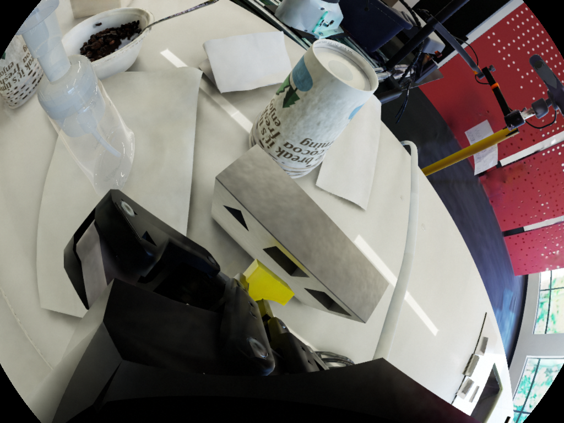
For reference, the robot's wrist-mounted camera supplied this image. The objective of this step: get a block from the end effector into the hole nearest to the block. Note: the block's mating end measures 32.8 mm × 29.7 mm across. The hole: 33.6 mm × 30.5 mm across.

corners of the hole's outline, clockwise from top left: (262, 249), (276, 244), (310, 277), (290, 276)
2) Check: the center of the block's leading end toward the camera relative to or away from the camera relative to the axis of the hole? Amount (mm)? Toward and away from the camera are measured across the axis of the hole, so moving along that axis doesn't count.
Unclear from this view: somewhere between 8.0 mm toward and 4.0 mm away. A closer look or another angle would help.
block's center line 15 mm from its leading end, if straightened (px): (259, 291)
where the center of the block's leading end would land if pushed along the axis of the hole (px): (284, 263)
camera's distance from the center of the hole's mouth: 15.1 cm
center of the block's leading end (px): (274, 274)
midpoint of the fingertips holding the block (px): (240, 297)
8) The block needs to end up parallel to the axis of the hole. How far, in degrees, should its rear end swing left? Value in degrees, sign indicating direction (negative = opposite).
0
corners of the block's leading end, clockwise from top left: (256, 257), (286, 281), (295, 294), (258, 265)
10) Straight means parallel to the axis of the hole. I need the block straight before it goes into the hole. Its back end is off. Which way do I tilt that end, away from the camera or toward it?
Toward the camera.
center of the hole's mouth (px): (284, 262)
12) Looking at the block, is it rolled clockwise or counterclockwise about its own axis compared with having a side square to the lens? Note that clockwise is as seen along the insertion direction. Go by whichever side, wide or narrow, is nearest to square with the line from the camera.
clockwise
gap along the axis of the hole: 10.4 mm
